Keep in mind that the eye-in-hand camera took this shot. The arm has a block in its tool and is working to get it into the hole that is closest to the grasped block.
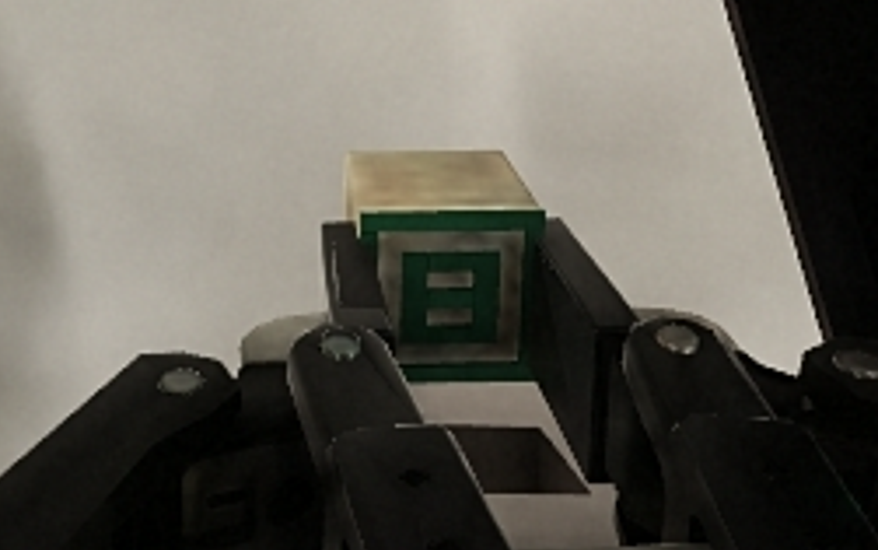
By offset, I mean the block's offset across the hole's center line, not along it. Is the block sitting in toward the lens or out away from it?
out
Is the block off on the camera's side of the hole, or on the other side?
the other side
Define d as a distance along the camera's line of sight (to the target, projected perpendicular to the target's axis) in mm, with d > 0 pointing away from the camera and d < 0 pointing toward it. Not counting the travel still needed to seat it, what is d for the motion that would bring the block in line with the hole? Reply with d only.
-4.6
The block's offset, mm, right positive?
-7.1 mm
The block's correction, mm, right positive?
7.1 mm
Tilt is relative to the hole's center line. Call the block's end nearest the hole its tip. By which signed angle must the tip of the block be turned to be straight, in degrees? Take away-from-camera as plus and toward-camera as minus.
-15°
